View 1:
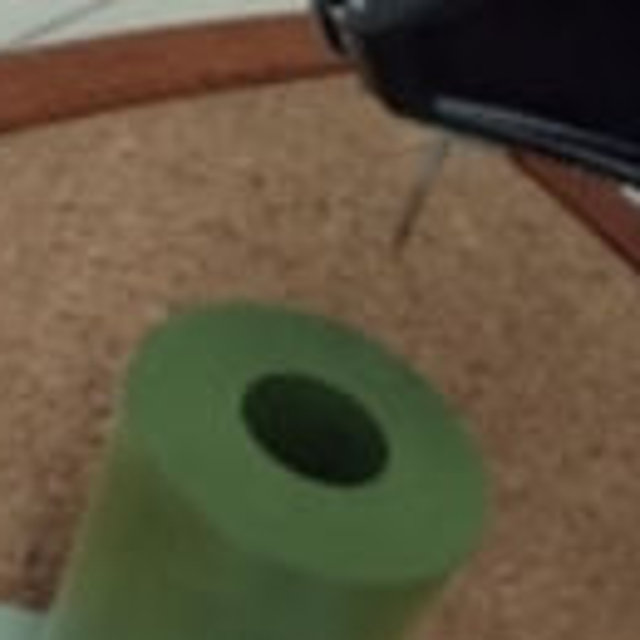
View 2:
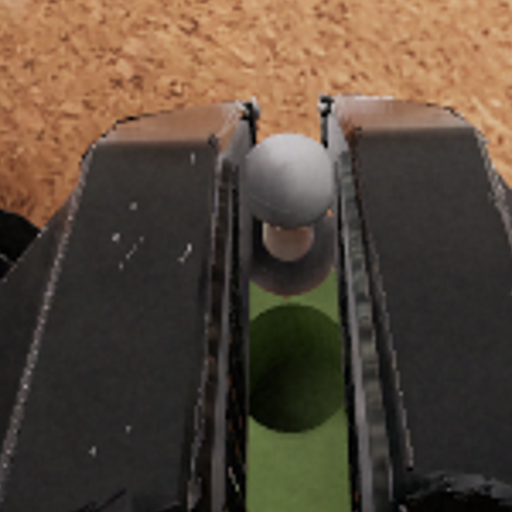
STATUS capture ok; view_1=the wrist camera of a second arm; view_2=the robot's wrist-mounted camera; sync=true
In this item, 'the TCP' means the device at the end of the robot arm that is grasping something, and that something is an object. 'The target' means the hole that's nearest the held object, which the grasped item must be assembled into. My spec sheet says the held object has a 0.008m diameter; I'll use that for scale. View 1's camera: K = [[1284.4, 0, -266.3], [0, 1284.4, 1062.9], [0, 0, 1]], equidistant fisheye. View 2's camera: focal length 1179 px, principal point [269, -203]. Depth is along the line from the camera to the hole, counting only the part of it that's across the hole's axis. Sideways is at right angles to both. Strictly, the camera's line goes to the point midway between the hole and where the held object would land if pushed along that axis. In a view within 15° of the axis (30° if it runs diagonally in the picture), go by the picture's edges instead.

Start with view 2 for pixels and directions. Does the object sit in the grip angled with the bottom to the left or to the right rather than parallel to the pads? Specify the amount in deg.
Left, 2°
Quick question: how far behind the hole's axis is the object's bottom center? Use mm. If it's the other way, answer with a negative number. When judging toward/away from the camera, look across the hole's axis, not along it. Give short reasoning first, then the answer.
View 2: bottom at [285, 300], hole at [291, 366]
View 1: bottom at [391, 261], hole at [316, 428]
Let g be the gap along the axis, d the offset away from view 2's camera, and s the offset to the right in view 2
s ≈ 0.7 mm
In view 2 it looks 5.0 mm out along the axis: 0.33 g + 0.94 d - 0.01 s = 5.0
In view 1 it looks 12.8 mm out along the axis: 0.77 g - 0.36 d + 0.52 s = 12.8
Solving: g = 16.0 mm, d = -0.3 mm
So: -0.3
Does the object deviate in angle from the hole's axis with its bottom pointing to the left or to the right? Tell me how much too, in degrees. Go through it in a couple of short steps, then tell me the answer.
Bottom at [285, 300]
20 mm back along its center line: [288, 197]
If it were straight, that would be at [263, 190]
The difference has a component of 23.4 px to the right
At about 13.76 px/mm, that's 23.4 / 13.76 = 1.7 mm
Its rear end leans asin(1.7 / 20) = 5° that way, so its bottom points to the left
So: Left, 5°
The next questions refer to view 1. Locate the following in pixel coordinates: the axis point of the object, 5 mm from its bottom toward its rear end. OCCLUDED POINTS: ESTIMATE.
[418, 200]
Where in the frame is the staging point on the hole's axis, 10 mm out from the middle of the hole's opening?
[361, 331]
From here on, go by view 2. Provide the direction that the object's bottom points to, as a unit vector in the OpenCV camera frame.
[0.00, 0.68, 0.73]
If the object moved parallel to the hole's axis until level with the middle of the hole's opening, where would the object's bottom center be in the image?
[299, 368]
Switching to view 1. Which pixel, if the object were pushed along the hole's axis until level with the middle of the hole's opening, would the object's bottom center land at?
[317, 421]
